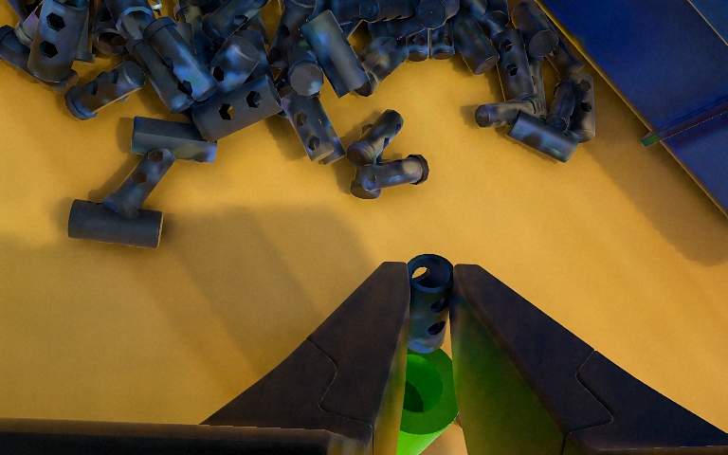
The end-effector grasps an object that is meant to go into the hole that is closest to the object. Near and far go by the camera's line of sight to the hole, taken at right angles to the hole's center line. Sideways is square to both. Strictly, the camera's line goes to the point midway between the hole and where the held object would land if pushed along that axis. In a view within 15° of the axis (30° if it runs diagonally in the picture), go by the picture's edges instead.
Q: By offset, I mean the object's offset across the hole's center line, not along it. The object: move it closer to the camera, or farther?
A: Closer
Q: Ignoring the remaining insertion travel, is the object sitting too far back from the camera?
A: Yes.
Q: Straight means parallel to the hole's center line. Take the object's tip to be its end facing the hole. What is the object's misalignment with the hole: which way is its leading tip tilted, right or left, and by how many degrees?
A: Right, 16 degrees
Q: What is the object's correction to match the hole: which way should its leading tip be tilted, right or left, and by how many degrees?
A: Left, 16 degrees
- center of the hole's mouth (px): (413, 382)
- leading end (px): (422, 334)
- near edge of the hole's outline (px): (397, 405)
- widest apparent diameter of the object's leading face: 46 px
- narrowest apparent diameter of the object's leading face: 37 px
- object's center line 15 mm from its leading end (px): (428, 284)
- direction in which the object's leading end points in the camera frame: [-0.01, 0.70, 0.72]
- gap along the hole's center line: 2.5 mm
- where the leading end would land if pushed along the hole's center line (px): (418, 340)
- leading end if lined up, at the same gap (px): (418, 377)
